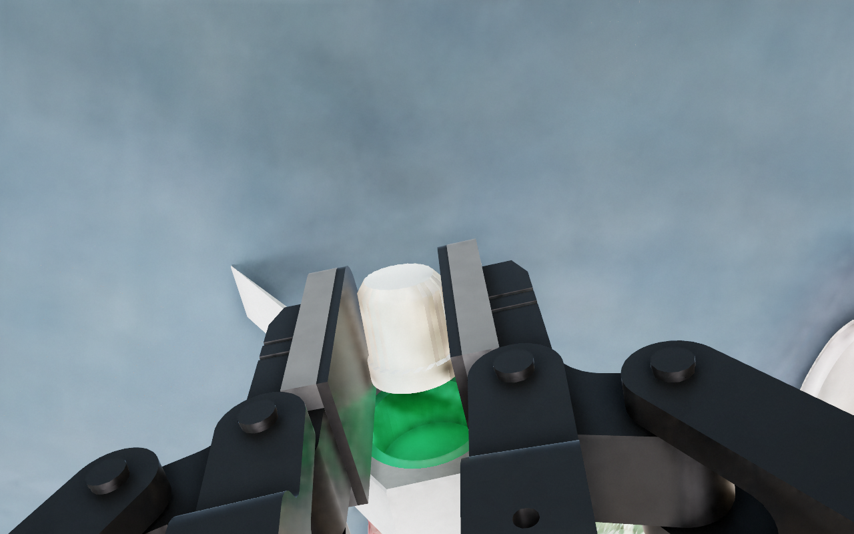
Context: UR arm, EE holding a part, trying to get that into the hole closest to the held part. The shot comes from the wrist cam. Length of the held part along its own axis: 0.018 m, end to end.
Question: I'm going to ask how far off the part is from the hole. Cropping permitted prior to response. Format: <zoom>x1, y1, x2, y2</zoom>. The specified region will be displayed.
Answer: <zoom>300, 200, 610, 510</zoom>
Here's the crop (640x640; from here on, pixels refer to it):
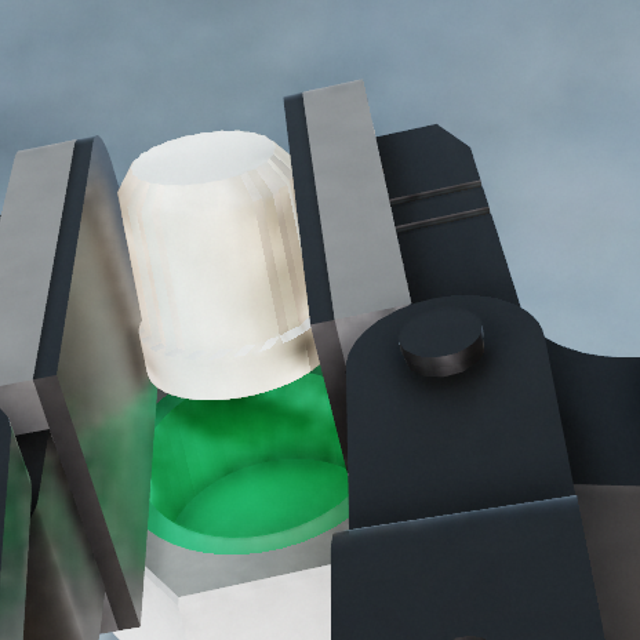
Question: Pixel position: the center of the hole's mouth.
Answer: (259, 449)
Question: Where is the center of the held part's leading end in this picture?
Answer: (242, 352)
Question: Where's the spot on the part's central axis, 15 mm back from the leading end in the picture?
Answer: (210, 187)
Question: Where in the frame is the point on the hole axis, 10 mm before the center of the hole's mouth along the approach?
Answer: (239, 358)
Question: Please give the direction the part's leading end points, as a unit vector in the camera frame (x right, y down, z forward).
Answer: [0.17, 0.93, 0.34]
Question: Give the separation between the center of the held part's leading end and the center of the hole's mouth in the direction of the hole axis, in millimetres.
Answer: 7.1 mm
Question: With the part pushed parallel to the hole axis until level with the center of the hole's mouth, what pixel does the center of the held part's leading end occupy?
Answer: (255, 416)
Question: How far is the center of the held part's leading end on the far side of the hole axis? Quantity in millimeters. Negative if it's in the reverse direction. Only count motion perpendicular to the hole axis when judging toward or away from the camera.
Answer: 4.2
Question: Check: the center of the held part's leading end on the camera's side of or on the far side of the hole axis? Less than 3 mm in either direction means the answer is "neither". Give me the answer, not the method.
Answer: Far side
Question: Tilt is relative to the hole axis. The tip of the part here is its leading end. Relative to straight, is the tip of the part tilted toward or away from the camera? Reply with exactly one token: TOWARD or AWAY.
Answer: TOWARD
